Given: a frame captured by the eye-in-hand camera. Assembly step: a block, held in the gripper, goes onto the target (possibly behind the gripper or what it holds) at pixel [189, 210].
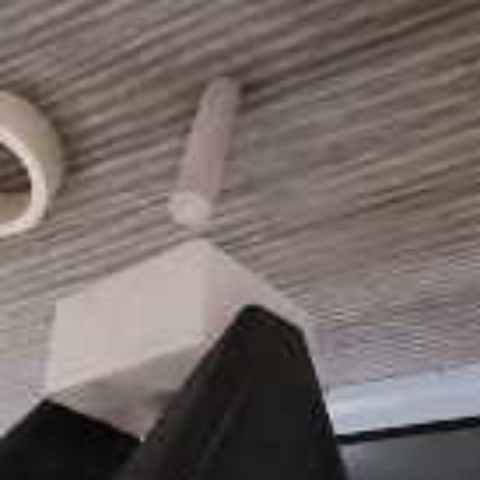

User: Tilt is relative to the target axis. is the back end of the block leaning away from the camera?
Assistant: yes
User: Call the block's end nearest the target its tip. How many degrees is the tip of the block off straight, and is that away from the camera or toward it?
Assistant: 14°, toward the camera
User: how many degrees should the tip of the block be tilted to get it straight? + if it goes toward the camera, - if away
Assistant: -14°
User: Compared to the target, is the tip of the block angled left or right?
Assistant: Left.
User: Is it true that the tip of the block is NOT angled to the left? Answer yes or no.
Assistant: no
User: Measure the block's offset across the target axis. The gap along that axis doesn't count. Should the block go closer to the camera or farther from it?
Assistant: Farther
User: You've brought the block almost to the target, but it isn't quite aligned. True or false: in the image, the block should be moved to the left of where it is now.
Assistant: True
